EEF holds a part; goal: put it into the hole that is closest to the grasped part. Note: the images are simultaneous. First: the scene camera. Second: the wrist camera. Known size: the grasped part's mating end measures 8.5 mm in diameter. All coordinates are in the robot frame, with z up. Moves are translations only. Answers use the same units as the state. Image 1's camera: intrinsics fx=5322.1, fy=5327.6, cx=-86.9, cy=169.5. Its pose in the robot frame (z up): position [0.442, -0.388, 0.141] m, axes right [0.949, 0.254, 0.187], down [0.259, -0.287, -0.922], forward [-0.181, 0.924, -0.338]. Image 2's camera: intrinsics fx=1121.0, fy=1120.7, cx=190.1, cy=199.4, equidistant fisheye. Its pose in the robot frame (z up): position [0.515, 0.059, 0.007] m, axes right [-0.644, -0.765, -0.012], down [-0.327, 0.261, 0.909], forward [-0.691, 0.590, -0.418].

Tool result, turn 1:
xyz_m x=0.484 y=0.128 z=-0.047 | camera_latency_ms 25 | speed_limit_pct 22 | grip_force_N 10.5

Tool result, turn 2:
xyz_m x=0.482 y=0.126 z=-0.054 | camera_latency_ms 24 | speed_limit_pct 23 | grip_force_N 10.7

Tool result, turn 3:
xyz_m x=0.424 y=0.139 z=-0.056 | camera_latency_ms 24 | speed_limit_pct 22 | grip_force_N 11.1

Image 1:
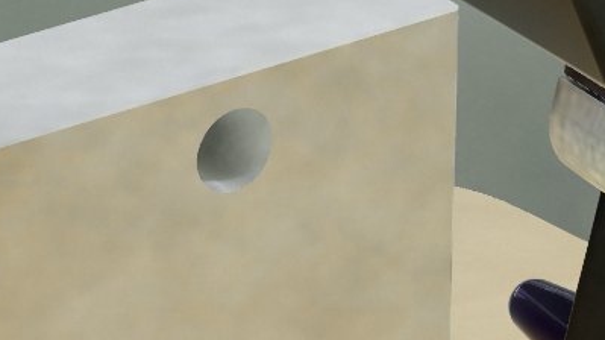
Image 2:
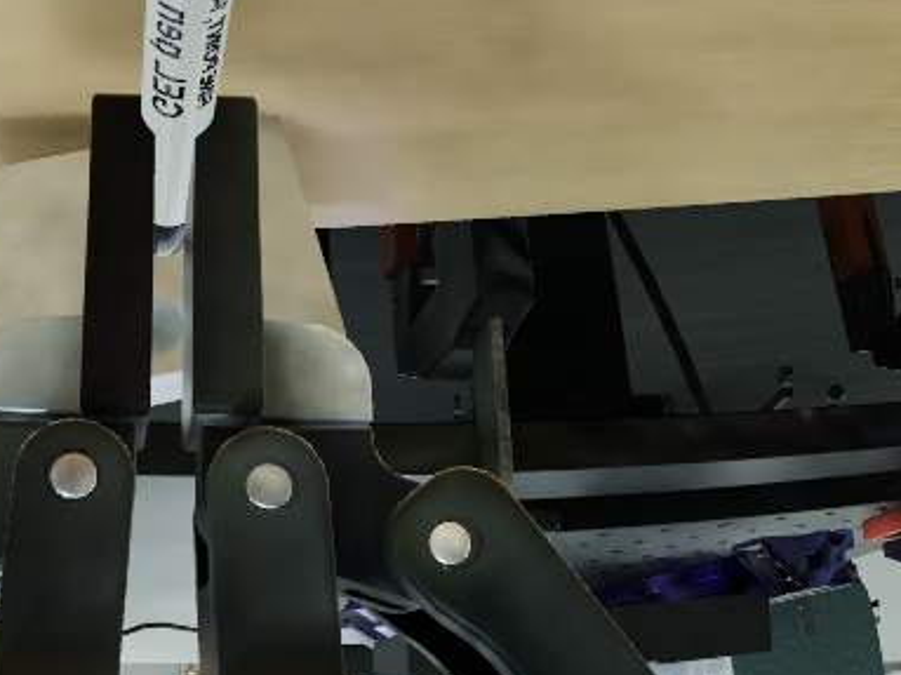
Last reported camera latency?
24 ms

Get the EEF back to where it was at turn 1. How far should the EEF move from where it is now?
x=0.060 y=-0.011 z=0.009

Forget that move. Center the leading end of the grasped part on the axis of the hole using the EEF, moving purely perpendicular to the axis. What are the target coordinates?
x=0.424 y=0.139 z=-0.061
